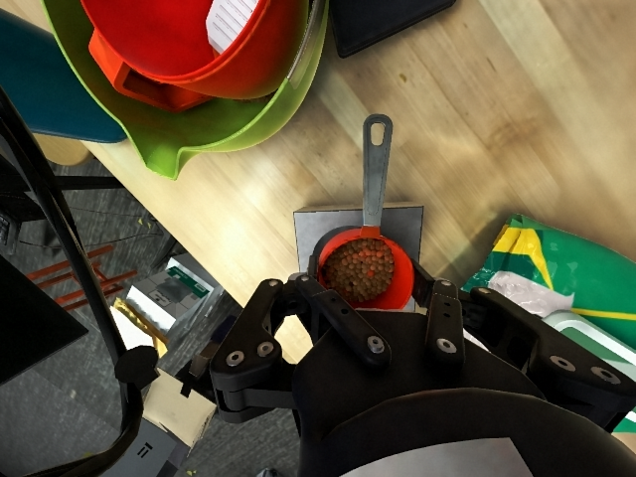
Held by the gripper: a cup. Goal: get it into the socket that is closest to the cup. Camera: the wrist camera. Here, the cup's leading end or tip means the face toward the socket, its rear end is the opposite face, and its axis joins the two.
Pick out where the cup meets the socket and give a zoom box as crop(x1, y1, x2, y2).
crop(280, 190, 460, 370)
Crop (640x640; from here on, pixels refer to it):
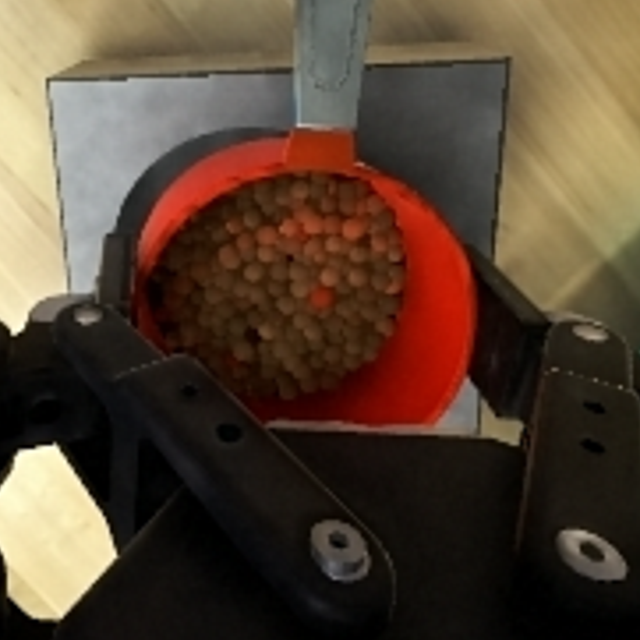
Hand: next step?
Swing the cup's rear end 10.1 degrees left and 5.0 degrees farther from the camera, pivoting on its leading end. Shift the cup 6.1 mm left and 2.6 mm farther from the camera. Then push it straight in.
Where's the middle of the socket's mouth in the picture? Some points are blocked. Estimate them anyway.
(250, 265)
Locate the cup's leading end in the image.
(273, 274)
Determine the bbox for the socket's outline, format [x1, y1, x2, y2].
[112, 127, 400, 388]
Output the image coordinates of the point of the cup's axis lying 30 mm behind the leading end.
(299, 323)
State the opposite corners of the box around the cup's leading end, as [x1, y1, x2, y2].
[135, 138, 412, 399]
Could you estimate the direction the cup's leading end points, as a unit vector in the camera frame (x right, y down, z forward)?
[0.01, -0.20, 0.98]
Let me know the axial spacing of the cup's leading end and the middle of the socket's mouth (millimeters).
10.8 mm
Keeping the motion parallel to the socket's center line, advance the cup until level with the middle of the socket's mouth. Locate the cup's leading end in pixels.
(273, 257)
